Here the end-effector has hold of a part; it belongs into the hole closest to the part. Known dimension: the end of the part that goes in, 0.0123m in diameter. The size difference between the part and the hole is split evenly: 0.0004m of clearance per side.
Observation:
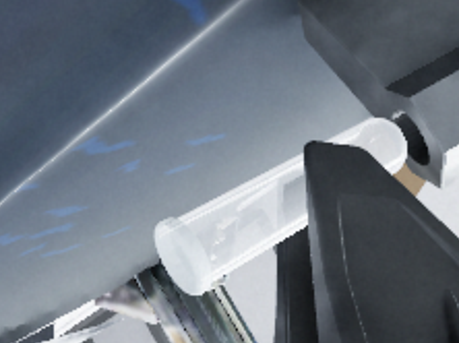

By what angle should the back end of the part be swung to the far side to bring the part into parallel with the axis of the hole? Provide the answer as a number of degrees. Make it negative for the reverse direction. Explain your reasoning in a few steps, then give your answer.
If it were straight, the part would be seen about 70° from end-on
It's seen about 51° from end-on
Its back end leans 70 - 51 = 19° to the near side, so its leading end points to the far side
So: 19
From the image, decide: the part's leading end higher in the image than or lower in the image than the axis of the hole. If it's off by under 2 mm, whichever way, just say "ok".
ok
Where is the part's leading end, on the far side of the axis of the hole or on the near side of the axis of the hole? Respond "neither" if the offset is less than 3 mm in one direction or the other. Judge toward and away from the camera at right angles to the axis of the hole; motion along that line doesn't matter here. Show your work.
Leading end at [395, 137], hole at [410, 138]
Gap along the axis ≈ 1.3 mm
Pushed straight in, it lands at [400, 134]
Its miss has a component of 6.7 px to the far side
Scale that way ≈ 1.68 px/mm
Offset = 6.7 / 1.68 = 4.0 mm
So: Far side
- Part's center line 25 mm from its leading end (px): [306, 187]
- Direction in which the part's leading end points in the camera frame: [0.72, -0.41, 0.56]
